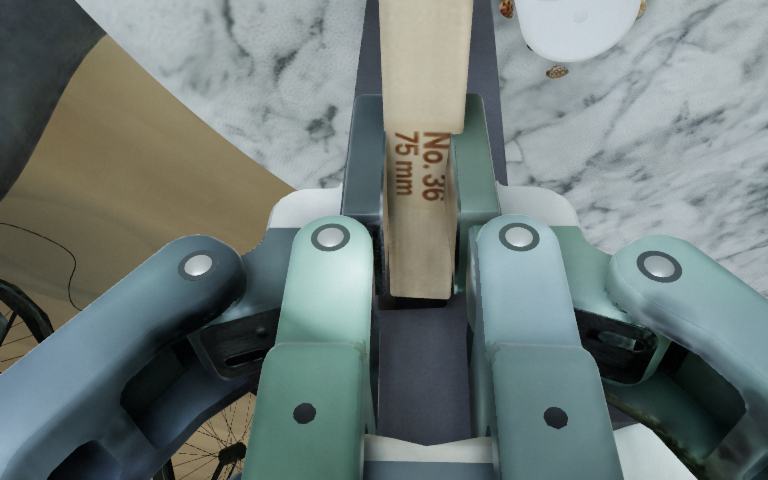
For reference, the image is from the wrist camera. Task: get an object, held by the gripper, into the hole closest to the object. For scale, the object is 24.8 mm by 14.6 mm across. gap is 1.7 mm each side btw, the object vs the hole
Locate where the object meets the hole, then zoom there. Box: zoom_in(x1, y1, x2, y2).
zoom_in(220, 0, 680, 460)
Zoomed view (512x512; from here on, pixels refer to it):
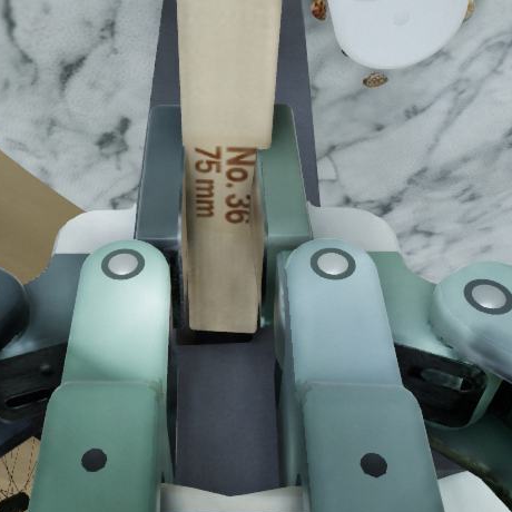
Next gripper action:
Swing the object's tail end 11° left and 7° closer to the camera, pivoting on its leading end. Shift the object 2 mm left and 4 mm farther from the camera. Then guide it straight in.
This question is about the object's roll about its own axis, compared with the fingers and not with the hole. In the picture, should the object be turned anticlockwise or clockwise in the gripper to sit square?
anticlockwise
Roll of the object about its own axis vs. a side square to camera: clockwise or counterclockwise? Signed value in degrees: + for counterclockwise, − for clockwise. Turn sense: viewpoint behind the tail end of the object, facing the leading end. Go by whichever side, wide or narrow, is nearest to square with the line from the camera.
-2
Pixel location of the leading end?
[225, 291]
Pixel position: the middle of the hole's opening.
[215, 291]
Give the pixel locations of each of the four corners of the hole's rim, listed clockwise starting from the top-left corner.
[182, 247], [252, 242], [253, 342], [174, 345]
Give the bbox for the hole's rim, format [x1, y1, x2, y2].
[174, 242, 253, 345]
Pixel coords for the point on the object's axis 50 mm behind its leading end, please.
[229, 99]
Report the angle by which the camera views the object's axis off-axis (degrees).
43°
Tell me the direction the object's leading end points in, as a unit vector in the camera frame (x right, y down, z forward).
[0.03, 0.70, 0.71]
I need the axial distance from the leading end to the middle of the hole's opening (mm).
4 mm
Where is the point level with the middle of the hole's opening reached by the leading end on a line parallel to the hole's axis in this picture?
[228, 301]
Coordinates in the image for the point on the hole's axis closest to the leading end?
[212, 281]
